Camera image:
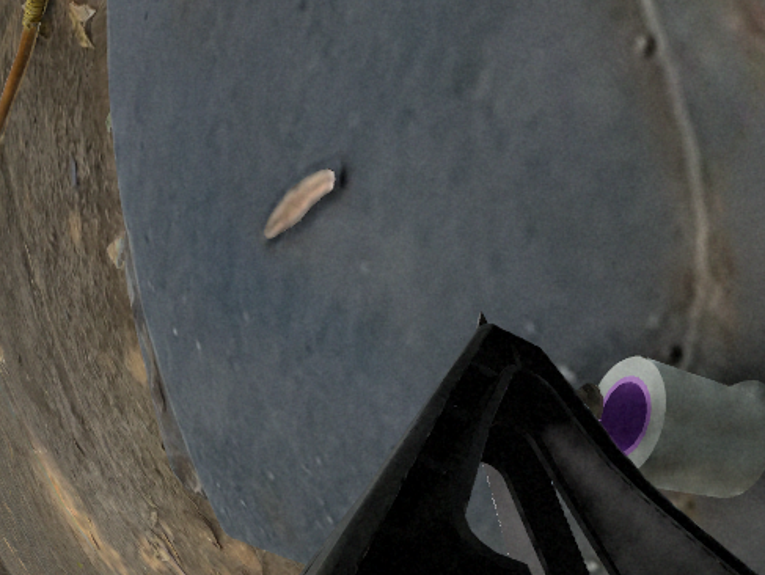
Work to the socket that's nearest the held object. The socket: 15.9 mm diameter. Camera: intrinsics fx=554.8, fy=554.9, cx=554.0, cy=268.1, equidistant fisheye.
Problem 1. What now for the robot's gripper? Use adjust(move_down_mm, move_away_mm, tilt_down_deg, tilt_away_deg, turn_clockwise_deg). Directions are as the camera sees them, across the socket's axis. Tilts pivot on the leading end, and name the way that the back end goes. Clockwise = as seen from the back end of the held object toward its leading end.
adjust(-0.1, 3.4, -1, 0, 0)
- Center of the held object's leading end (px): [592, 409]
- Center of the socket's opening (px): [622, 417]
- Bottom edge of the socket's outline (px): [612, 452]
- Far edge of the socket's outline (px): [602, 411]
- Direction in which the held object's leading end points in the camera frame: [0.84, 0.34, 0.43]
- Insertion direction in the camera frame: [0.84, 0.35, 0.42]
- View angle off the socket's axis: 53.2°
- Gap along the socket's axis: 10.2 mm
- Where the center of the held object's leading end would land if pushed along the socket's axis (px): [631, 420]
